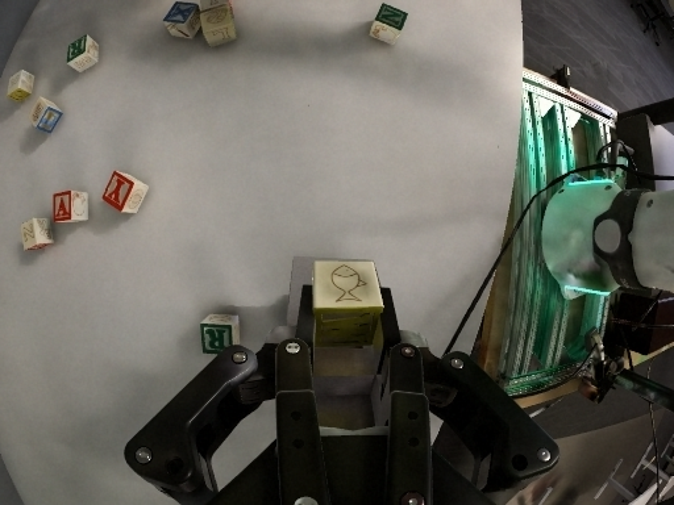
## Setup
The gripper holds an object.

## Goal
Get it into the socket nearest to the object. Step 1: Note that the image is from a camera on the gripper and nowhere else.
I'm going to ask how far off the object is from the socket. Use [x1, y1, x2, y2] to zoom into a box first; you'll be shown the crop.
[270, 250, 450, 430]
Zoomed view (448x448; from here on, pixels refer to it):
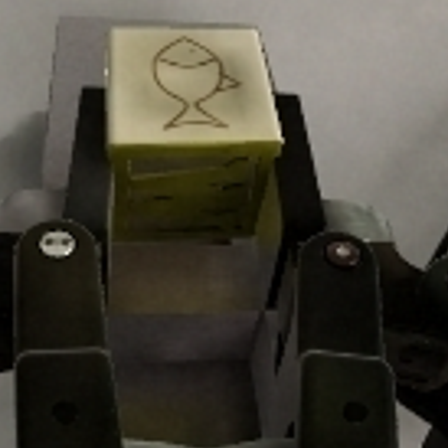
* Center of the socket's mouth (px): (174, 192)
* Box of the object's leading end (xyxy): [104, 127, 258, 243]
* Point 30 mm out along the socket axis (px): (189, 87)
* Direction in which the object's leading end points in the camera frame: [-0.08, 0.78, 0.62]
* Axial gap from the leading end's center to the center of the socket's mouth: 11.8 mm
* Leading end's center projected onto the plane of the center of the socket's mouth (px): (171, 220)
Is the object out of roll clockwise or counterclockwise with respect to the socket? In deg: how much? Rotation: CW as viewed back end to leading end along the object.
1° counterclockwise
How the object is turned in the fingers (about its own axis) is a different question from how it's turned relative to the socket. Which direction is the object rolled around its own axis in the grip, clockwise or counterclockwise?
Counterclockwise
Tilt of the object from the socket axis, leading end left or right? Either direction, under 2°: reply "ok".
ok
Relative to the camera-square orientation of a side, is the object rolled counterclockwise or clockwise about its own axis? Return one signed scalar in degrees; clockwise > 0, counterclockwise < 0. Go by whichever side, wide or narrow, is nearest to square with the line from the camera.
-10
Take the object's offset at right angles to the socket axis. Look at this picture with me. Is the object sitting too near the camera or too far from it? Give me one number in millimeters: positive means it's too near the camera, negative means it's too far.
+8.8 mm
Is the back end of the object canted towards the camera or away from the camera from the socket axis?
Towards
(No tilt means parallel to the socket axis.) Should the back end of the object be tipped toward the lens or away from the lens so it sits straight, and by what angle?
Away from the lens, 8°
